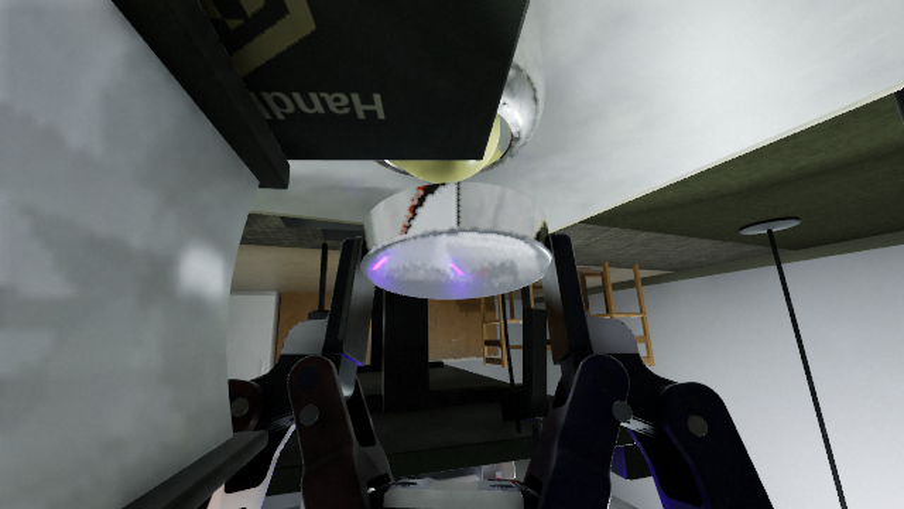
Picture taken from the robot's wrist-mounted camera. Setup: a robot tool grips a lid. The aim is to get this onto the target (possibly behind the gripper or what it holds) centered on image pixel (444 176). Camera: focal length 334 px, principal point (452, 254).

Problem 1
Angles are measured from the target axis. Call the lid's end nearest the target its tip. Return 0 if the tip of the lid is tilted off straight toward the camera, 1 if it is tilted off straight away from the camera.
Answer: 1
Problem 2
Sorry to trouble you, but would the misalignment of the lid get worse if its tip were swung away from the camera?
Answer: Yes
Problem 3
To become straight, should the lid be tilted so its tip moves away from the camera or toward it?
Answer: It should be tilted so its tip moves toward the camera.
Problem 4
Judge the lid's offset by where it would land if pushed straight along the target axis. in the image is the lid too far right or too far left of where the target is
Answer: too far right
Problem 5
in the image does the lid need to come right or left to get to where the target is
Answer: left
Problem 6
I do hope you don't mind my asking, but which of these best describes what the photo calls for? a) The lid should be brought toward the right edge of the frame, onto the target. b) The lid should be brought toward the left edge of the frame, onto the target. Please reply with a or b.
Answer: b
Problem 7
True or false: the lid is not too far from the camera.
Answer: False
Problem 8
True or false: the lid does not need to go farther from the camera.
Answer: True
